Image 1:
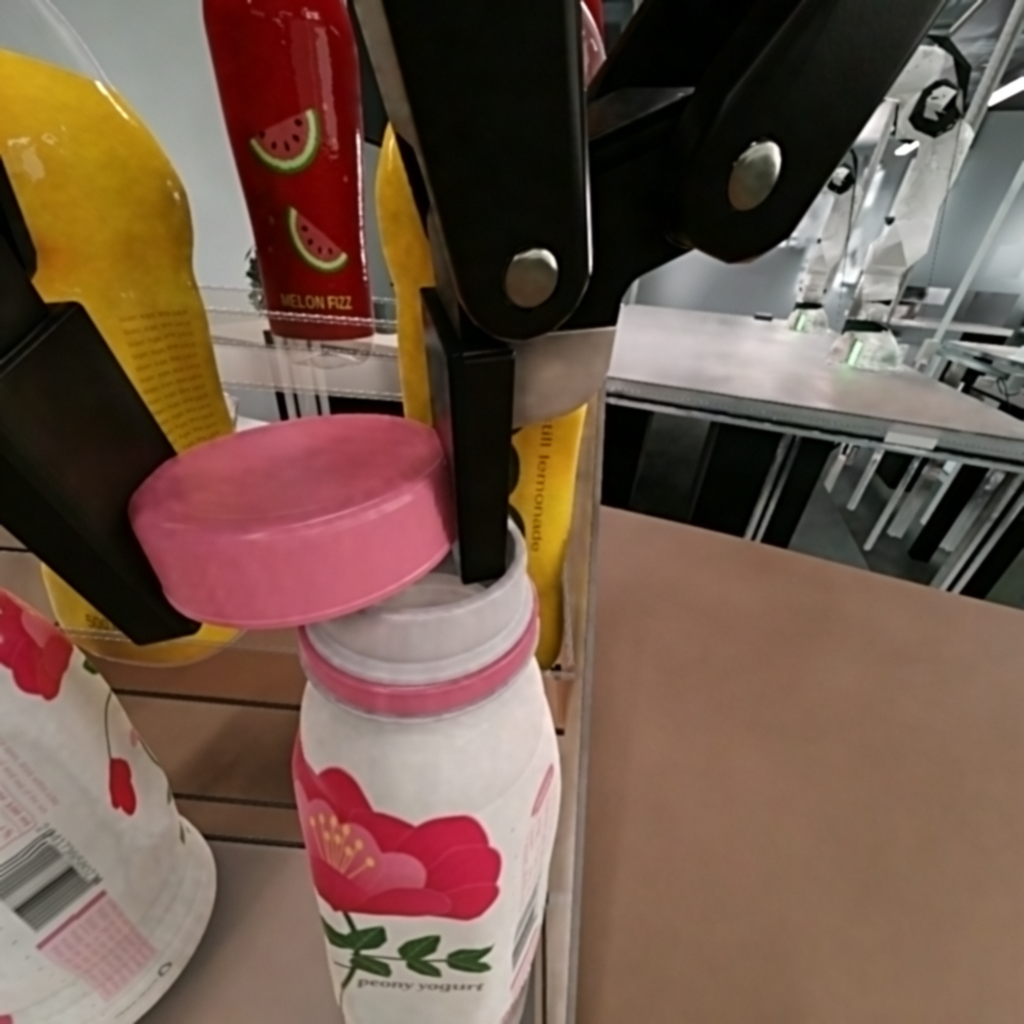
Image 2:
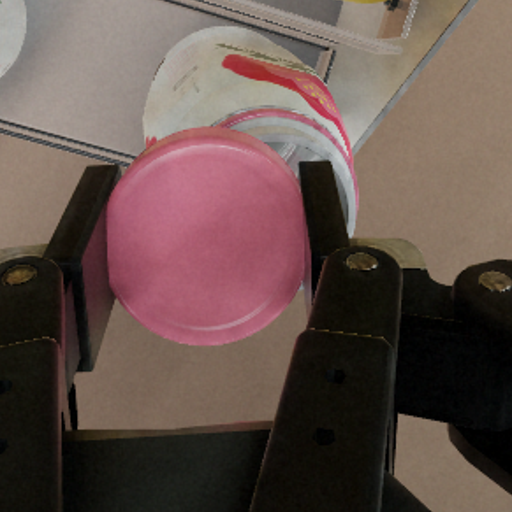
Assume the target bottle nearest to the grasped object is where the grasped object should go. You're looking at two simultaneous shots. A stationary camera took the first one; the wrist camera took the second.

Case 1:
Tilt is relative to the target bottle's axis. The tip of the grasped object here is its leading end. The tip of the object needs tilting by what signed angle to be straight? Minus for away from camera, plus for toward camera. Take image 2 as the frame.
+3°
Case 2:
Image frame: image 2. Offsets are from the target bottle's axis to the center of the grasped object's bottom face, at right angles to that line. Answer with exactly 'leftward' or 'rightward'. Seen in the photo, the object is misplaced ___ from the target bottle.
leftward
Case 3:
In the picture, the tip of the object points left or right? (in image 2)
right
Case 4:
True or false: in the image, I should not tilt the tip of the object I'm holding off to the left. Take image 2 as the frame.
False
